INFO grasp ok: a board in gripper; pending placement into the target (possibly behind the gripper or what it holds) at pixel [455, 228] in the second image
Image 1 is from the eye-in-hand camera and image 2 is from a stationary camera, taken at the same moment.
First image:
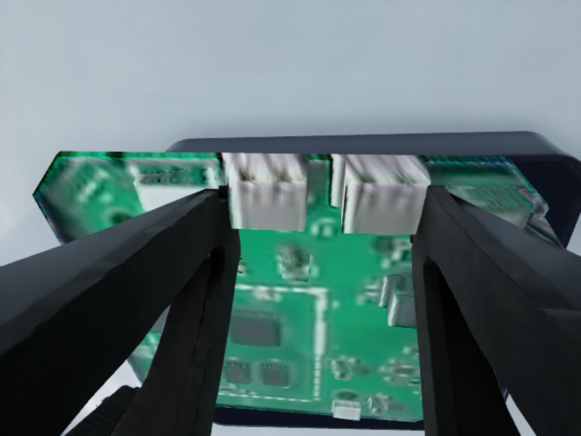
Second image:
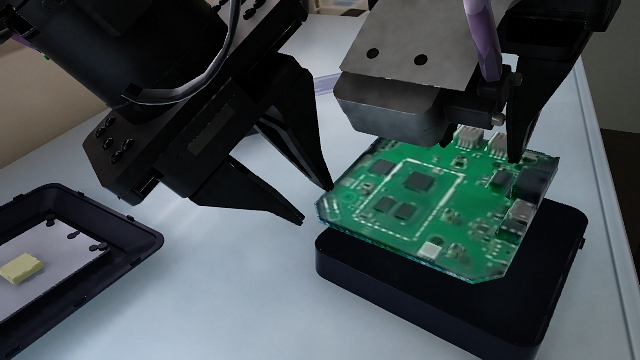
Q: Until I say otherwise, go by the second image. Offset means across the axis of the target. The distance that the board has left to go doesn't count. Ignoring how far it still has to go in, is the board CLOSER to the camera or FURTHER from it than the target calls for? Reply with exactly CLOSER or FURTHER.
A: FURTHER

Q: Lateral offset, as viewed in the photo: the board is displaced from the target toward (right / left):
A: Left

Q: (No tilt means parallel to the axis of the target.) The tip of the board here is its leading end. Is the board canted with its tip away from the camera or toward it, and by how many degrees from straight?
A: Tip away from the camera, 7°

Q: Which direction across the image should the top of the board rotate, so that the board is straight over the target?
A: Right

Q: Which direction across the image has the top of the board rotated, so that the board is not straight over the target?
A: Left
